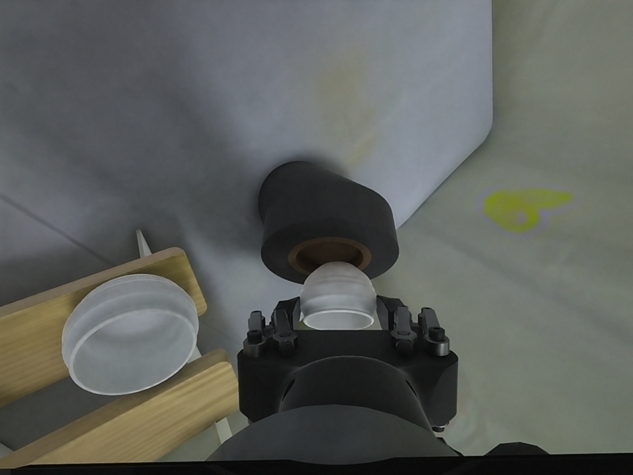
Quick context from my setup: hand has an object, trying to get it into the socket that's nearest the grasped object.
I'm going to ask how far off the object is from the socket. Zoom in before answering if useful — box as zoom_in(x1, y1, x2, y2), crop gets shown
zoom_in(230, 230, 390, 390)
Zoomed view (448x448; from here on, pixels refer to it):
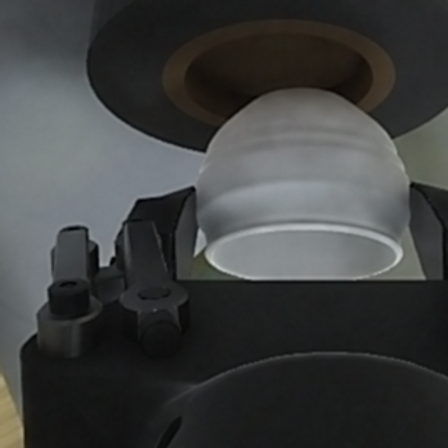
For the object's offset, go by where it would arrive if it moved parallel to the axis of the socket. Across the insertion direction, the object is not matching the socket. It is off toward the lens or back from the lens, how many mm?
Back from the lens, 10 mm.
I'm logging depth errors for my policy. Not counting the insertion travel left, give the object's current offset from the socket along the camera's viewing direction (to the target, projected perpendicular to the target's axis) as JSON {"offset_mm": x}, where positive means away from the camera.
{"offset_mm": 10}
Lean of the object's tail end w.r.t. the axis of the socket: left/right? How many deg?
left, 1°
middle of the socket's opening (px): (278,83)
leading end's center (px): (299,110)
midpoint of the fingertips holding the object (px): (300,192)
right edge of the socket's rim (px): (373,80)
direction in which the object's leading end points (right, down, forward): [0.02, -0.84, 0.54]
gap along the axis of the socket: 4 mm
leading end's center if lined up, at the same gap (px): (278,95)
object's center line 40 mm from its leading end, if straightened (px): (304,240)
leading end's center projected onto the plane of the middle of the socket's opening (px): (299,99)
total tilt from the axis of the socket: 1°
